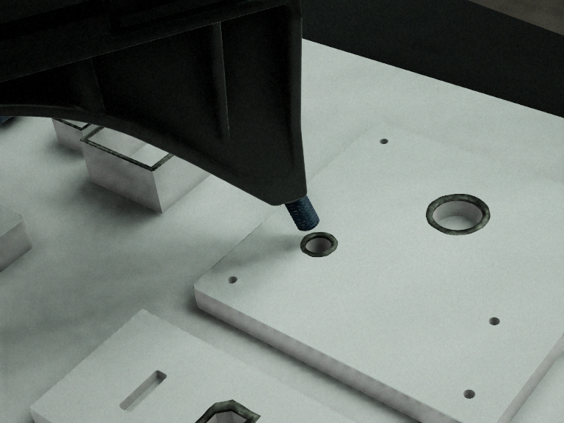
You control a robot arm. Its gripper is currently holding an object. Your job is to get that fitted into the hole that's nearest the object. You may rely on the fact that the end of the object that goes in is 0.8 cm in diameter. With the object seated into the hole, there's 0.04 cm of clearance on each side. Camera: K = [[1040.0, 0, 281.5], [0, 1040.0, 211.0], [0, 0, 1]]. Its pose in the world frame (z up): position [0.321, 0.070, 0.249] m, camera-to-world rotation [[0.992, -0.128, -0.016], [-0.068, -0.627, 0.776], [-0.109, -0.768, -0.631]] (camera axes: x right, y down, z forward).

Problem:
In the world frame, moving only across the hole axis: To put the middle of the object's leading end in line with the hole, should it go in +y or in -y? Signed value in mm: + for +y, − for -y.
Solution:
-2.2

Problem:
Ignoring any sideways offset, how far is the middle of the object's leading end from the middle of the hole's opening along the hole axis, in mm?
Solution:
7.6 mm

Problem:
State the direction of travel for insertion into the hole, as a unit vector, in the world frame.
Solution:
[0.00, 0.00, -1.00]

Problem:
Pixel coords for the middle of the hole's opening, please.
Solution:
[318, 244]

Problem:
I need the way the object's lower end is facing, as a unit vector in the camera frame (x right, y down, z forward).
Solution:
[0.40, 0.72, 0.56]

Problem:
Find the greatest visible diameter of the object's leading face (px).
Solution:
24 px

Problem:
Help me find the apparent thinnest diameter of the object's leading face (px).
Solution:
14 px

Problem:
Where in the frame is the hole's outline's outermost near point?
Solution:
[319, 252]

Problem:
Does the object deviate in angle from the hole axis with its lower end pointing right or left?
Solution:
Right

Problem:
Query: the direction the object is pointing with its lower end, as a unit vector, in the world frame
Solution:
[0.30, -0.04, -0.95]

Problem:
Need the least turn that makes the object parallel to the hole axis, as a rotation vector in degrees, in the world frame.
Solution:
[3, 17, 0]

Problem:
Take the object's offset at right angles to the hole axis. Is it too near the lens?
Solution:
No

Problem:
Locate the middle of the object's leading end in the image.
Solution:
[308, 223]

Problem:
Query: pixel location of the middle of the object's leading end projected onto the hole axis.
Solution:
[316, 227]

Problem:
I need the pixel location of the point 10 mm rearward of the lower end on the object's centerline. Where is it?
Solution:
[297, 202]

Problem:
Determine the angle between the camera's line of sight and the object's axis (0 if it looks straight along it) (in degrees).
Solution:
54 deg

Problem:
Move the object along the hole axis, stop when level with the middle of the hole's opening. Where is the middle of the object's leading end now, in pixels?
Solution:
[310, 240]

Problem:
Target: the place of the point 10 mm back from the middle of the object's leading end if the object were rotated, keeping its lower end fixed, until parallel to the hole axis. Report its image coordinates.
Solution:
[305, 201]
